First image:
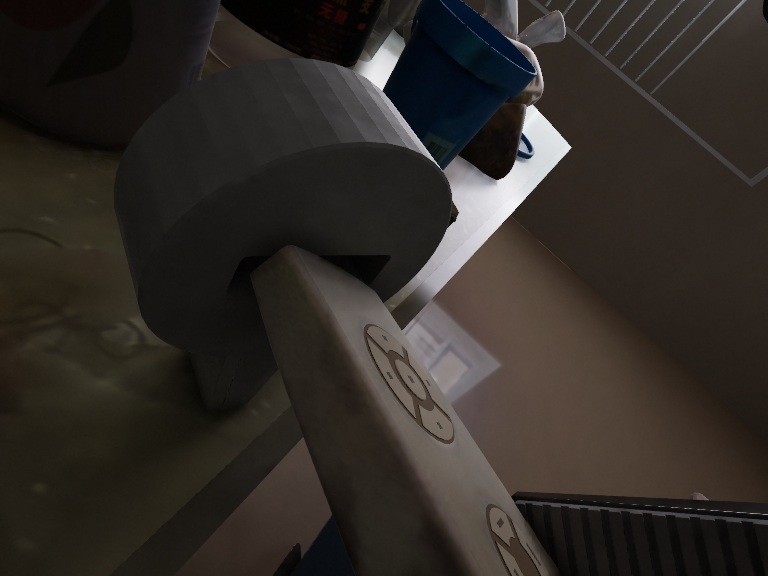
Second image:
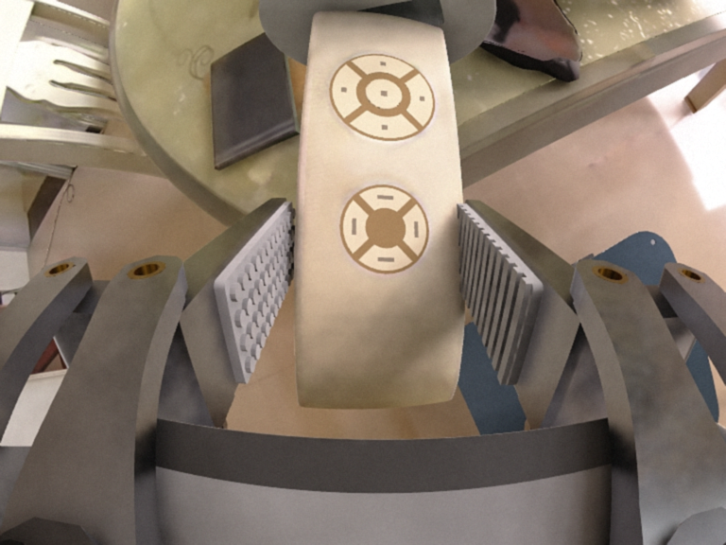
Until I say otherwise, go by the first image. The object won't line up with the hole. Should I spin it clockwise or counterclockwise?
Spin it 28° counterclockwise.
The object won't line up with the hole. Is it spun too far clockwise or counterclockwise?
It's spun 28° too far clockwise.
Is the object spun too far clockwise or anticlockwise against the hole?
clockwise
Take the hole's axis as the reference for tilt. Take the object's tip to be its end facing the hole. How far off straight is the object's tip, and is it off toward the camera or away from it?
2°, away from the camera
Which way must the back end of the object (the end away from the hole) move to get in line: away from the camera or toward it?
Away from the camera
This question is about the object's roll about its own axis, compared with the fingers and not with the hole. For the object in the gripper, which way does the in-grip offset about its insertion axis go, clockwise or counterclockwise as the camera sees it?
clockwise
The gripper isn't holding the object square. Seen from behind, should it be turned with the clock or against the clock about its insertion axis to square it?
It should be turned against the clock.
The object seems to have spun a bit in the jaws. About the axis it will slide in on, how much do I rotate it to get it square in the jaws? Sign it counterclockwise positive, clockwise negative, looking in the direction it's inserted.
10°
